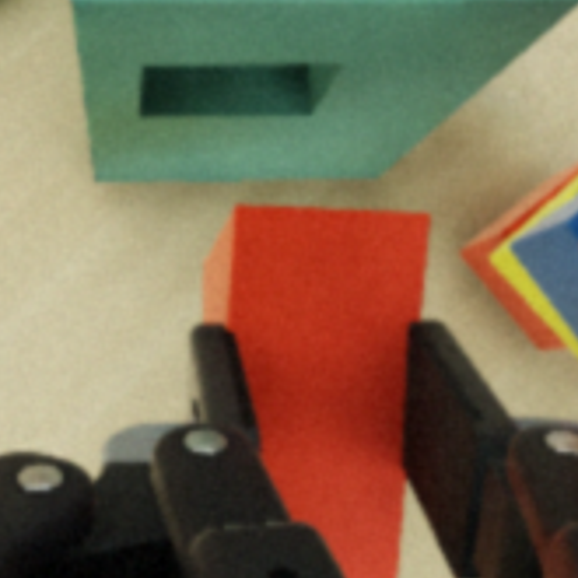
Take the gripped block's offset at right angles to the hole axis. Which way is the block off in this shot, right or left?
It's off to the right.
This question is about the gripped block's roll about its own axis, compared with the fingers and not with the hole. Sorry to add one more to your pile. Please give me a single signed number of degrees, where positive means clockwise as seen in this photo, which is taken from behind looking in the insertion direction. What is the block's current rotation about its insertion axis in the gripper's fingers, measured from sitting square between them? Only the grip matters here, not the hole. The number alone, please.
5.0
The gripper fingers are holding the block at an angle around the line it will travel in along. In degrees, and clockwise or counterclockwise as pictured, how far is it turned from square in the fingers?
5.0 degrees, clockwise
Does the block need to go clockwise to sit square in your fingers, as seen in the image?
No
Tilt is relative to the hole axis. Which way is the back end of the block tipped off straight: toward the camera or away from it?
The back end is tipped toward the camera.
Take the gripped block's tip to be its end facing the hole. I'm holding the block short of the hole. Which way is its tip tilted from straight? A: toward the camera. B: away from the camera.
B
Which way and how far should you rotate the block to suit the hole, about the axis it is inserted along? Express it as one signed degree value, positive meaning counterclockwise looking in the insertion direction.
+5.8°
